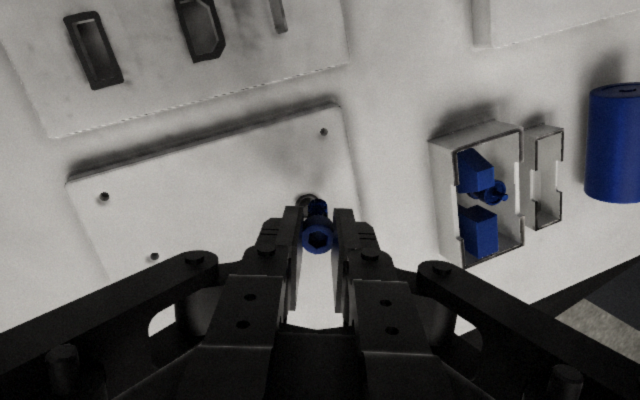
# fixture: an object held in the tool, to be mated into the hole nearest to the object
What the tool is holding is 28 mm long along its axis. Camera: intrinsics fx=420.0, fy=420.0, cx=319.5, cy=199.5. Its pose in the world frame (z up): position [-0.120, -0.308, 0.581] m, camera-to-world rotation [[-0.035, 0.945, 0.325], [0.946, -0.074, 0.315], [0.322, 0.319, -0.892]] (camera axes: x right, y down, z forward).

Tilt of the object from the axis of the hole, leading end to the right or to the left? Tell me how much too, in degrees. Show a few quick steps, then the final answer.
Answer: Leading end at [317, 206]
20 mm back along its center line: [317, 229]
If it were straight, that would be at [334, 224]
The difference has a component of 15.7 px to the left
At about 2.49 px/mm, that's 15.7 / 2.49 = 6.3 mm
Its back end leans asin(6.3 / 20) = 18° that way, so its leading end points to the right
Answer: 18 degrees right

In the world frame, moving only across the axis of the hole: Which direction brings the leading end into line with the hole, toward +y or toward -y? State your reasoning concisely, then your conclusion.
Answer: Move to the right ≈ -1.5 mm, along [-0.04, 1.00, 0.00]
Move toward the bottom of the picture ≈ 2.9 mm, along [1.00, 0.04, 0.00]
y: -1.5 × 1.0 + 2.9 × 0.04 = -1.4 mm
Answer: -y

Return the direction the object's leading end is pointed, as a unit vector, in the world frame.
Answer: [-0.09, 0.31, -0.95]

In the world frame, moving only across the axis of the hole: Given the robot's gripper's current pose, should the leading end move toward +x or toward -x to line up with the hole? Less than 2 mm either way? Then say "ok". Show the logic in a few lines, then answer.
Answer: Move to the right ≈ -1.5 mm, along [-0.04, 1.00, 0.00]
Move toward the bottom of the picture ≈ 2.9 mm, along [1.00, 0.04, 0.00]
x: -1.5 × -0.04 + 2.9 × 1.0 = 3.0 mm
Answer: +x

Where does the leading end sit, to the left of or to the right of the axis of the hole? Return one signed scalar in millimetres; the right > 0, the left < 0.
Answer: 1.5

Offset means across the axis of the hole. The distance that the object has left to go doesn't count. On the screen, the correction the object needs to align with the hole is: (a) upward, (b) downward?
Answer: (b) downward

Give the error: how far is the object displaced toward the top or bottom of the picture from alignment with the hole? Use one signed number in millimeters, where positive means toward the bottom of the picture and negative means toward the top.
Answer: -2.9 mm

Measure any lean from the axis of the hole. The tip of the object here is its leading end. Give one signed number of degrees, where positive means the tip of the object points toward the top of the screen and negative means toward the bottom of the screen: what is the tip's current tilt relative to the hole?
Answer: 5

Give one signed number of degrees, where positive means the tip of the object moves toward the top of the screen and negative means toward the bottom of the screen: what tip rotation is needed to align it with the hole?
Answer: -5

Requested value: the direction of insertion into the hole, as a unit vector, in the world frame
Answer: [0.00, 0.00, -1.00]

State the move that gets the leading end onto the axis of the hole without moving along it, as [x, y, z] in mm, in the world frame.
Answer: [3.0, -1.4, 0.0]

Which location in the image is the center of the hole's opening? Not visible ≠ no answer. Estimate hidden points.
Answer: [307, 206]

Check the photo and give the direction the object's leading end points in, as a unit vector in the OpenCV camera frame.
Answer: [-0.01, -0.41, 0.91]

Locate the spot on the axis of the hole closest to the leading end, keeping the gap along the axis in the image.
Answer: [314, 213]

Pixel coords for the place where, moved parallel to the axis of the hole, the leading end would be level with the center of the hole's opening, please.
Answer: [310, 199]
